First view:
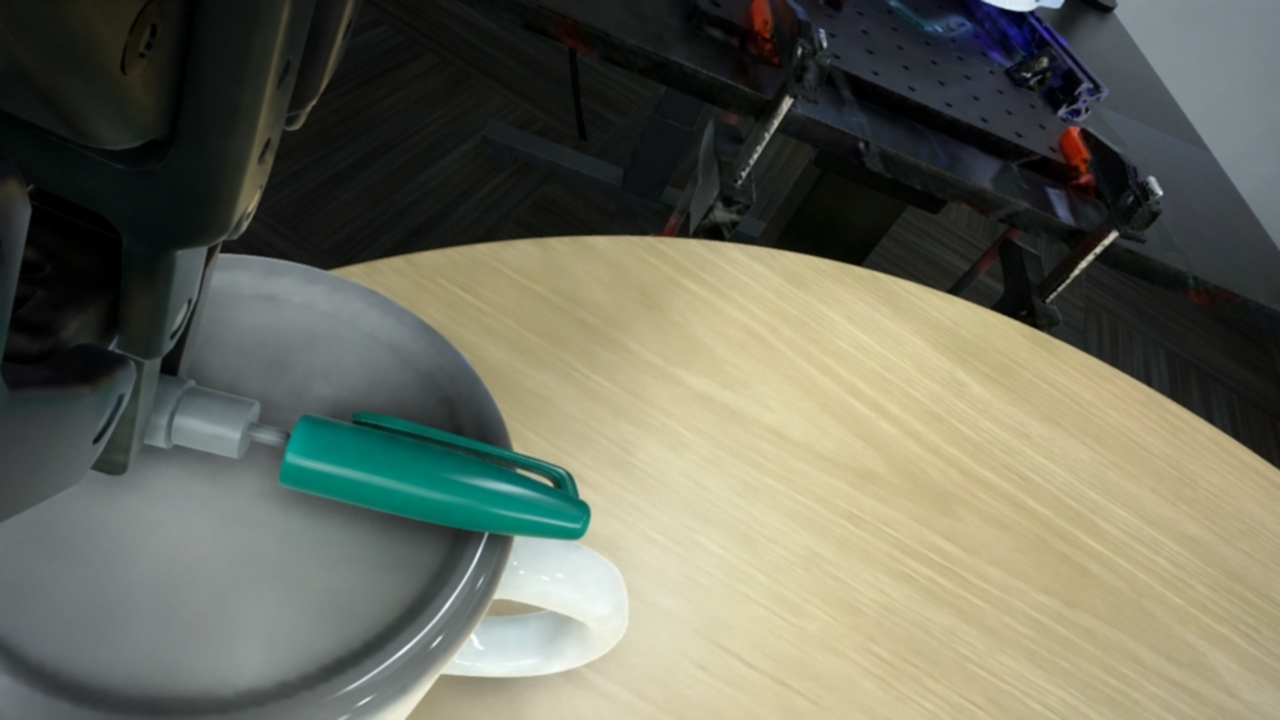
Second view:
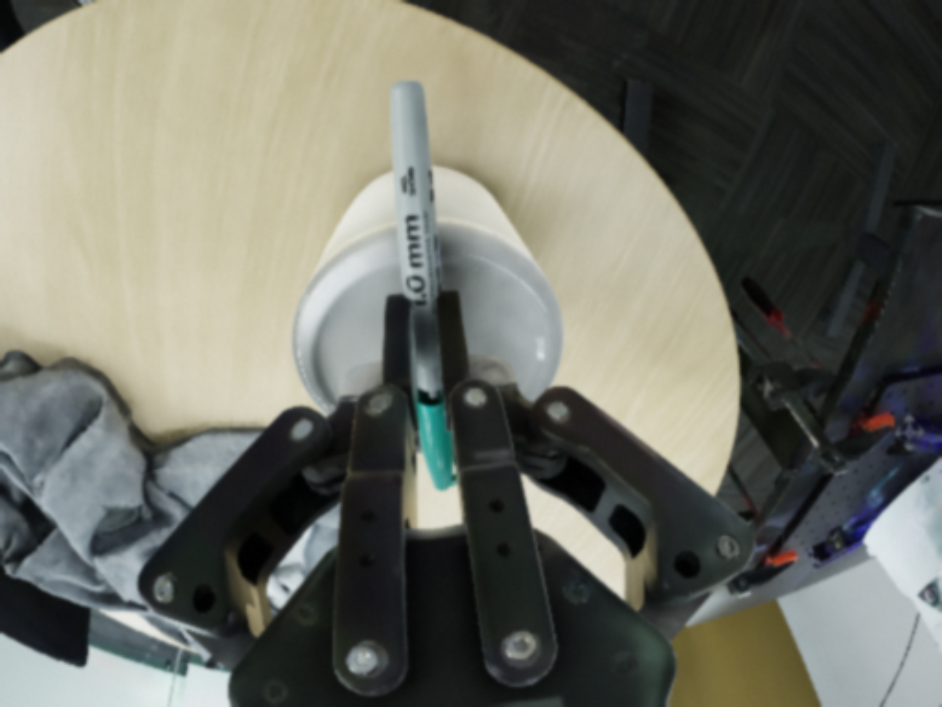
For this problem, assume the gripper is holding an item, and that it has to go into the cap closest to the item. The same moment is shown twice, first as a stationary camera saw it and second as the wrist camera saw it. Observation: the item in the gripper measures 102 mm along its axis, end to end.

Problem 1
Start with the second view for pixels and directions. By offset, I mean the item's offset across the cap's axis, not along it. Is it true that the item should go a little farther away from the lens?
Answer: Yes
